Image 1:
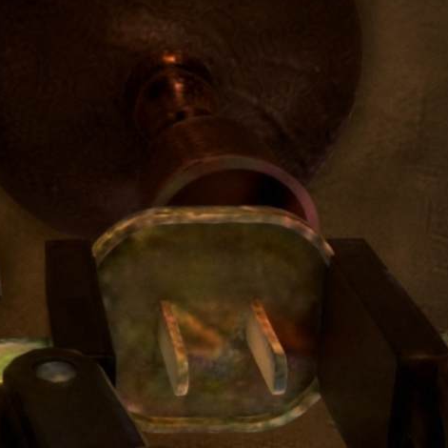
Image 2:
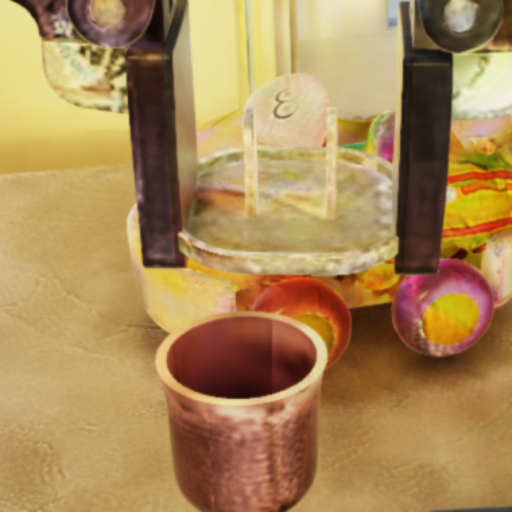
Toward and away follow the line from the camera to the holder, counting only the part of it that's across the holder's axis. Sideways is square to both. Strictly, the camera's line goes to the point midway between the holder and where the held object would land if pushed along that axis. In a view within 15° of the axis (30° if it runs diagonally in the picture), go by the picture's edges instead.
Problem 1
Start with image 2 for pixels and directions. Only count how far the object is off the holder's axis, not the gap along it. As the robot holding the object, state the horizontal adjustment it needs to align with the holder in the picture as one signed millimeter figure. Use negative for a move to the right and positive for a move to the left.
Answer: +9.0 mm

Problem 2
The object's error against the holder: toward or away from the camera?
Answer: Toward

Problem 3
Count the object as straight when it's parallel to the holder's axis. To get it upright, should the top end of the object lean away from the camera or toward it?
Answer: away

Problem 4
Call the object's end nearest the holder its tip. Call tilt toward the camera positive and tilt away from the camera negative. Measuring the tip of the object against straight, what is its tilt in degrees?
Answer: -5°

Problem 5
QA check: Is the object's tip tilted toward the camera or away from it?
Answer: The tip is tilted 5° away from the camera.
